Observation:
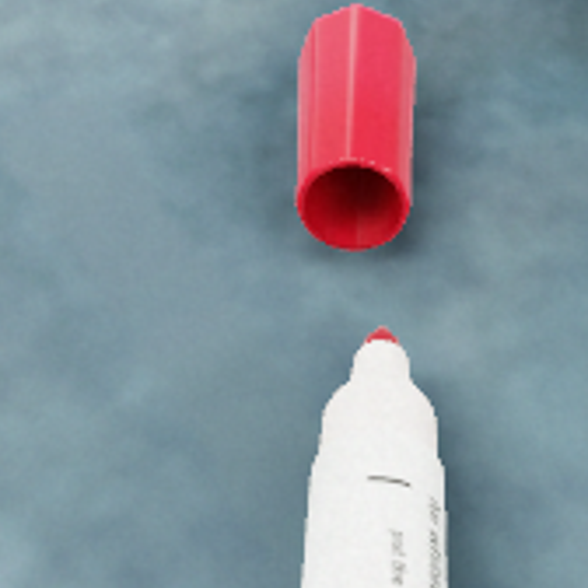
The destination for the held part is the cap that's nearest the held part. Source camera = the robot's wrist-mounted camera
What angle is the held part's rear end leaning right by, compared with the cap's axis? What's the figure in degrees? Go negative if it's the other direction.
-1

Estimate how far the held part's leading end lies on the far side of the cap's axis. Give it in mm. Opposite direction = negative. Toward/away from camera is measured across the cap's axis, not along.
-3.6

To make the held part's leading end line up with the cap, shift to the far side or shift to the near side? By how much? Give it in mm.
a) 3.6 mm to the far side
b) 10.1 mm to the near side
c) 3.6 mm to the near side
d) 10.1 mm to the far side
a

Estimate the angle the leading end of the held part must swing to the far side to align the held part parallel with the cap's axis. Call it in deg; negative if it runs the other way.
-9

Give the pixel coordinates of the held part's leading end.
(382, 332)

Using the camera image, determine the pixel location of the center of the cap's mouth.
(352, 207)

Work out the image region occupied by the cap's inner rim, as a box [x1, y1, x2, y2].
[303, 165, 402, 246]

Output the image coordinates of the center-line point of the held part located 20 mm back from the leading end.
(378, 441)

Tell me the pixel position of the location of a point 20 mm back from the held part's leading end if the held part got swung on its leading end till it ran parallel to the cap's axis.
(380, 462)
